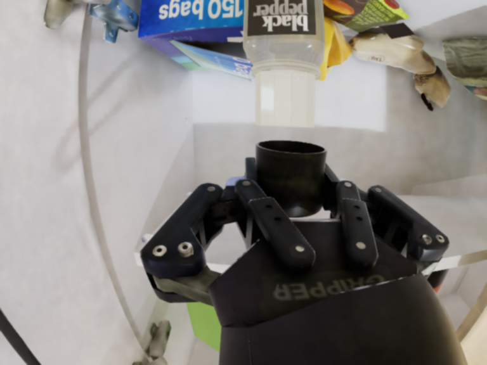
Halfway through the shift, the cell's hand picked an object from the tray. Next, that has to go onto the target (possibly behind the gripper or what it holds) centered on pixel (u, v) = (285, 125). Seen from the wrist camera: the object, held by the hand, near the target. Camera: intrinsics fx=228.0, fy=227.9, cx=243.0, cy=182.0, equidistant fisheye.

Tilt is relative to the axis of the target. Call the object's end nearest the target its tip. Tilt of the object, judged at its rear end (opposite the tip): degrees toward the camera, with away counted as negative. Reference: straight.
-3°
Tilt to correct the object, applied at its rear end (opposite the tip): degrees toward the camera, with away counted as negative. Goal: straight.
3°
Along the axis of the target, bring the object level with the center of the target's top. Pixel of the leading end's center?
[292, 126]
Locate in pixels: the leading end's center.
[291, 145]
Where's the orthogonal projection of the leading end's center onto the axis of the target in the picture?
[284, 143]
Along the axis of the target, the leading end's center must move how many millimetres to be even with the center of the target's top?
12.4 mm
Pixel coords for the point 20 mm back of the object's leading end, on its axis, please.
[289, 175]
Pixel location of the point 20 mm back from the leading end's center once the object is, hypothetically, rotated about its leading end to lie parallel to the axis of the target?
[290, 175]
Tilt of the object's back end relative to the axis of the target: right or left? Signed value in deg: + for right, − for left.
-1
